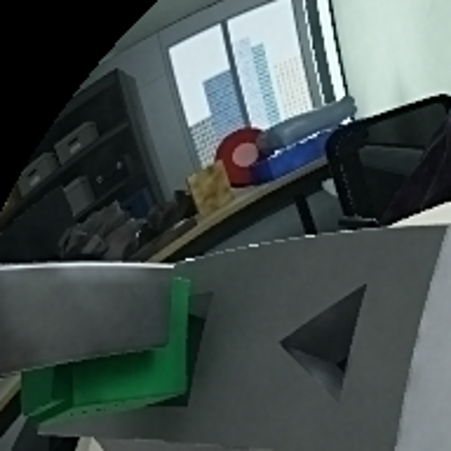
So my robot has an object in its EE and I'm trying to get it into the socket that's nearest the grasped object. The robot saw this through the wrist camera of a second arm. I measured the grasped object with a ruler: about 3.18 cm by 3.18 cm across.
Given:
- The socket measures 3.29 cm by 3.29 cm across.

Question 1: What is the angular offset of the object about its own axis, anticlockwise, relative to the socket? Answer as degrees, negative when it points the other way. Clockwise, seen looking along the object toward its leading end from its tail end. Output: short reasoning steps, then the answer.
Across its leading end, its midline runs from (158, 401) to (160, 292)
Matched to the socket, that would run from (154, 402) to (164, 291)
So it's rolled about 8° anticlockwise
Answer: +8
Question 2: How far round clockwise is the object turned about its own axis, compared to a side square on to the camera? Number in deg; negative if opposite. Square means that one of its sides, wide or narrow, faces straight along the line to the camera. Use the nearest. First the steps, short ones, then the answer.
Across its leading end, its midline runs from (158, 401) to (160, 292)
Square to the camera, that would run from (153, 402) to (165, 291)
So it's rolled about 11° anticlockwise
Answer: -11
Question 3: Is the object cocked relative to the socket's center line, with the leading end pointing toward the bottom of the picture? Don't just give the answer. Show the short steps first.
Leading end at (157, 346)
10 mm back along its center line: (132, 347)
If it were straight, that would be at (133, 340)
The difference has a component of 7.2 px toward the bottom of the picture
At about 3.74 px/mm, that's 7.2 / 3.74 = 1.9 mm
Its tail end leans asin(1.9 / 10) = 11° that way, so its leading end points toward the top of the picture
Answer: no
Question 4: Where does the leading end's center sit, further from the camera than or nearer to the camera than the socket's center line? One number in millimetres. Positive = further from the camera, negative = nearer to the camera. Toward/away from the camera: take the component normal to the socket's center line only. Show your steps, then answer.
Leading end at (157, 346), socket at (169, 350)
Gap along the axis ≈ 4.9 mm
Pushed straight in, it lands at (169, 349)
Its miss has a component of 0.4 px further from the camera
Scale that way ≈ 1.58 px/mm
Offset = 0.4 / 1.58 = 0.3 mm
Answer: +0.3
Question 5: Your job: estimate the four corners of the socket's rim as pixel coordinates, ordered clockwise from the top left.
(156, 302), (214, 291), (187, 407), (133, 406)
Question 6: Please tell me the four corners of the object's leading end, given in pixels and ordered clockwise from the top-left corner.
(134, 306), (189, 278), (187, 392), (133, 409)
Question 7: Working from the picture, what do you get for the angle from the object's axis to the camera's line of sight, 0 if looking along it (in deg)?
57
